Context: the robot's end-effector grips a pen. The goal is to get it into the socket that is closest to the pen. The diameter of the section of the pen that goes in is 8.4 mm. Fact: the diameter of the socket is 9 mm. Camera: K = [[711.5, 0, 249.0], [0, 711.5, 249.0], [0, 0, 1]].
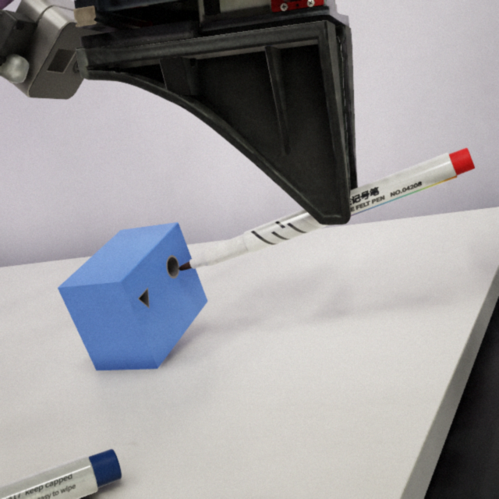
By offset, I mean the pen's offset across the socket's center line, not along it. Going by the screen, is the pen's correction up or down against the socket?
The correction is up on the screen.

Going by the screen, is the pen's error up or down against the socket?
The error is down on the screen.

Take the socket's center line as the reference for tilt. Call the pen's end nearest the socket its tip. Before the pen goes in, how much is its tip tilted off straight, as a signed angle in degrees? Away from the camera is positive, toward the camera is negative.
-7°

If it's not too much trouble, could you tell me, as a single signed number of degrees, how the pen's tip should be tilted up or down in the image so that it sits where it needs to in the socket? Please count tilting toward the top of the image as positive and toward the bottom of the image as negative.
+14°

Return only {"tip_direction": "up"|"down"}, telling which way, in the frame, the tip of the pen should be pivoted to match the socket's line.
{"tip_direction": "up"}
